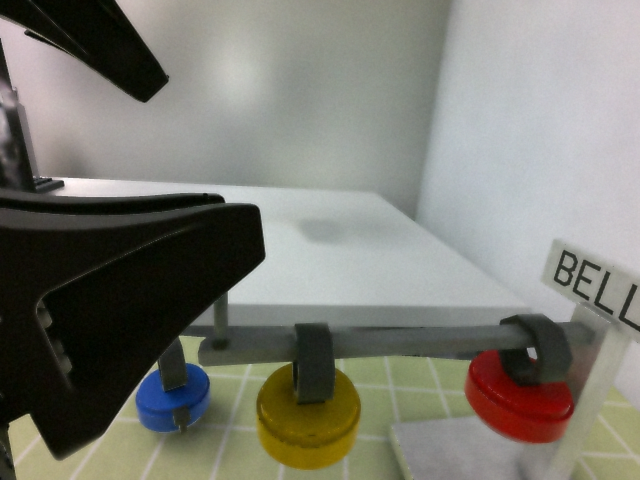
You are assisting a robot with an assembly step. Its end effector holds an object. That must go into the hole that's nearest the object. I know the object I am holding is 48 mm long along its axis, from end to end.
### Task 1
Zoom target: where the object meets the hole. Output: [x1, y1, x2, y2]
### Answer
[170, 290, 270, 390]
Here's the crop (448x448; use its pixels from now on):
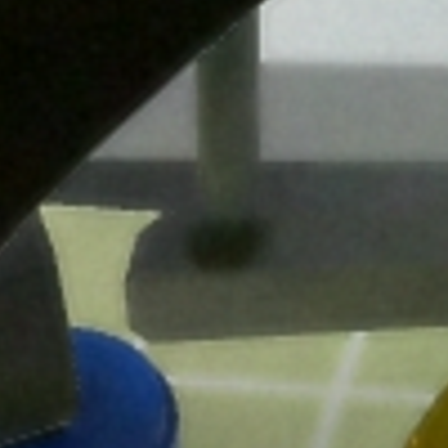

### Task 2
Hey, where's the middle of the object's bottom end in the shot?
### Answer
(230, 220)

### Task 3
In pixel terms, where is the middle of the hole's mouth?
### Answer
(224, 242)

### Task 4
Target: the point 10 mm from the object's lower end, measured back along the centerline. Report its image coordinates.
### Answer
(228, 117)

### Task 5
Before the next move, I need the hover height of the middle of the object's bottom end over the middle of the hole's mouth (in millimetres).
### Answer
2 mm

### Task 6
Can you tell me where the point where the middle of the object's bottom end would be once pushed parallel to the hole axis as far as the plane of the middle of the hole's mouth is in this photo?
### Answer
(231, 239)

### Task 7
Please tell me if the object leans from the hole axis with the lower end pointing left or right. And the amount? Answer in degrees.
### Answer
left, 2 degrees

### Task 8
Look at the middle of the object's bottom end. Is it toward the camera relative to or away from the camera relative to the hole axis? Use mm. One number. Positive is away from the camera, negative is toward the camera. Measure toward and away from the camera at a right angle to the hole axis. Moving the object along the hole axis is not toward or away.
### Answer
0

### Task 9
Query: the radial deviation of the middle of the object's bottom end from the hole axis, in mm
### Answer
1 mm
